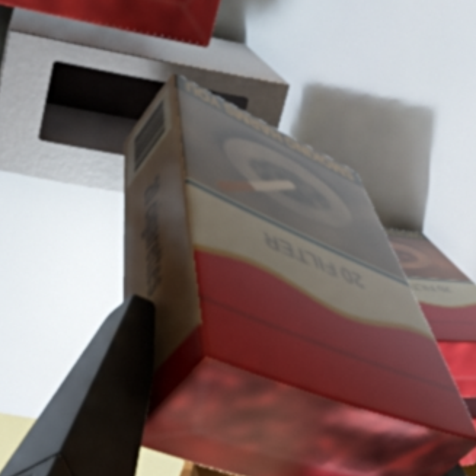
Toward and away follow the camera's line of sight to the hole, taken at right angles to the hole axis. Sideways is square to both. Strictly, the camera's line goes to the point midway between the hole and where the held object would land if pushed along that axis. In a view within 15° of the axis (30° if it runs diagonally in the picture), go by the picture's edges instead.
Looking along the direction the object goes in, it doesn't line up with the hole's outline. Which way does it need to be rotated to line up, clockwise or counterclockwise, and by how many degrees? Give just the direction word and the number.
counterclockwise 18.3

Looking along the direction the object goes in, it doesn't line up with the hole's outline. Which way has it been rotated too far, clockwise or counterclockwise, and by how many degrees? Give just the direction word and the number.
clockwise 18.3

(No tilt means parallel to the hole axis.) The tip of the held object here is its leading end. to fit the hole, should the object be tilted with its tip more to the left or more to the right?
left

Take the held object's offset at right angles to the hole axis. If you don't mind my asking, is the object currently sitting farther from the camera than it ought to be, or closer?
farther

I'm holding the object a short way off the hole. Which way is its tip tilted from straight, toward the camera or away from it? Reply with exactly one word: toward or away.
toward

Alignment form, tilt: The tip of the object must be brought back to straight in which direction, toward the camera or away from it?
The tip must be brought back 6.5° away from the camera.

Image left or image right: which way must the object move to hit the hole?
Image left
